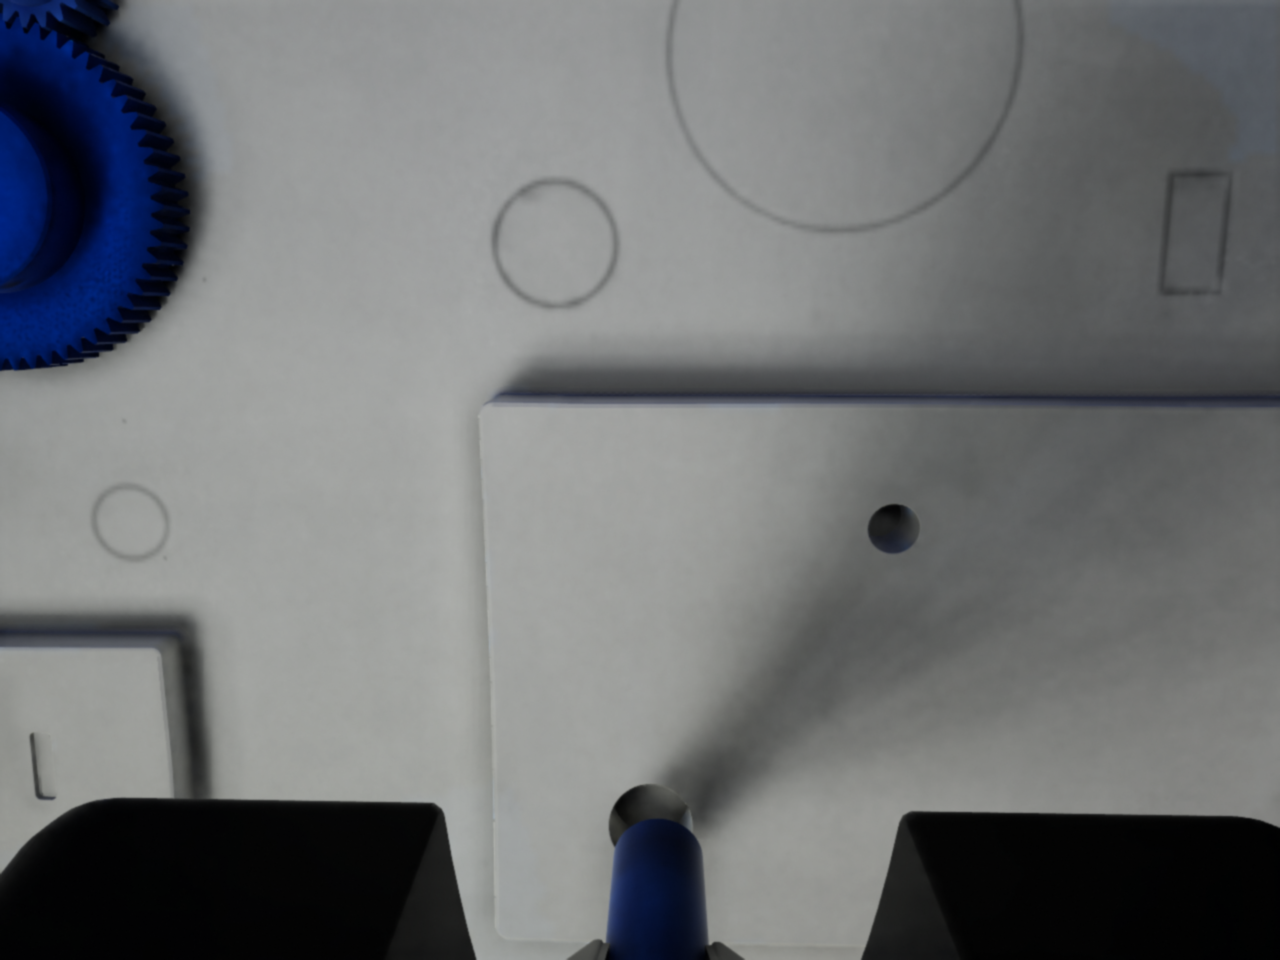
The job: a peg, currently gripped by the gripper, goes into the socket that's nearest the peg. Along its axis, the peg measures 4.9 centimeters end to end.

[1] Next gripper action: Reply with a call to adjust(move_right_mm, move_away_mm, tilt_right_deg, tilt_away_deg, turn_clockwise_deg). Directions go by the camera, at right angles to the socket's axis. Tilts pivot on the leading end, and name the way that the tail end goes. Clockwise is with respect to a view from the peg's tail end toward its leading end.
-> adjust(-1.8, -0.2, 0, 0, 0)
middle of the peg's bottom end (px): (658, 857)
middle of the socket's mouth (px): (649, 826)
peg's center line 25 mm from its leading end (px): (657, 944)
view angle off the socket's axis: 29°
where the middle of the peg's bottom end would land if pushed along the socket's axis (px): (658, 827)
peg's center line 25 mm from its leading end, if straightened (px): (656, 945)
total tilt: 0°
